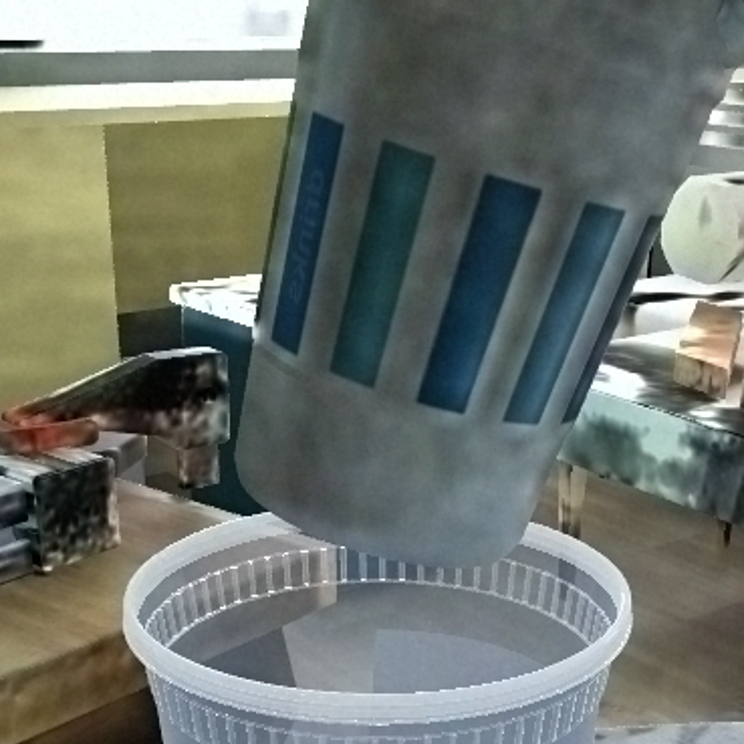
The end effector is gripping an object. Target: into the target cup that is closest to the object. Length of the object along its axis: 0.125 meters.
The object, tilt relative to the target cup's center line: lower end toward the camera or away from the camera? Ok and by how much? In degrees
Toward, 2 deg

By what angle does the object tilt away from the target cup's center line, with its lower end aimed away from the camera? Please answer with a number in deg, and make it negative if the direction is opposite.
-2

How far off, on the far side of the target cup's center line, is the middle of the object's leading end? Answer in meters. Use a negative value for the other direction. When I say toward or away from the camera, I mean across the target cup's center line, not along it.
0.006

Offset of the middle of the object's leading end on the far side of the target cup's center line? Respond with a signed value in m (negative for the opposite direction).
0.006

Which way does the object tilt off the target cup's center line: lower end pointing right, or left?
Left
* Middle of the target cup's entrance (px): (378, 585)
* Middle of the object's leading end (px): (373, 511)
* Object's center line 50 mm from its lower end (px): (438, 299)
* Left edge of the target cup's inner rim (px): (135, 584)
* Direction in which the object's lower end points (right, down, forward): [-0.29, 0.88, 0.36]
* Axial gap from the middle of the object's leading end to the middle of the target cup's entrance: 0.016 m
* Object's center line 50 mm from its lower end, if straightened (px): (374, 290)
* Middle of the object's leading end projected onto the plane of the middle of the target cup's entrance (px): (373, 576)
